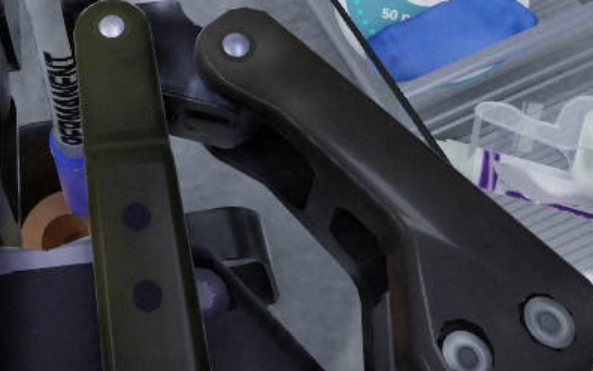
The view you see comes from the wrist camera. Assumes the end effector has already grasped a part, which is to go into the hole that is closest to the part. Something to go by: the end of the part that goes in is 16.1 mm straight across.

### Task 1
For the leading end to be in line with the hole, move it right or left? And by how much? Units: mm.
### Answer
left, 8.6 mm

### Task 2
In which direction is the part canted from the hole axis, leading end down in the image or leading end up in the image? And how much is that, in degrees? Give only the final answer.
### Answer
down, 2 degrees

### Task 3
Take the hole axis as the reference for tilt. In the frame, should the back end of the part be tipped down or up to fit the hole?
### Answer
down

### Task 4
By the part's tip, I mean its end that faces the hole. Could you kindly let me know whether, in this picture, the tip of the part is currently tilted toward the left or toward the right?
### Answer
The tip is tilted toward the left.

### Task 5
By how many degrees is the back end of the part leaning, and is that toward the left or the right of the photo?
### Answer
11°, toward the right.

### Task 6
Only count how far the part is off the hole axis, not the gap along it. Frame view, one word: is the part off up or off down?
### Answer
up

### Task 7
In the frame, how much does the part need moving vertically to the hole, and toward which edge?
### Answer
12.9 mm, toward the bottom edge
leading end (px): (87, 196)
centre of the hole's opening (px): (65, 239)
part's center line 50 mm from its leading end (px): (75, 132)
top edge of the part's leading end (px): (87, 175)
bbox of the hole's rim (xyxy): [41, 214, 89, 266]
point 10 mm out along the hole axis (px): (57, 230)
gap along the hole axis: 3.2 mm
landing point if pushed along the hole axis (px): (89, 199)
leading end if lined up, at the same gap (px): (62, 236)
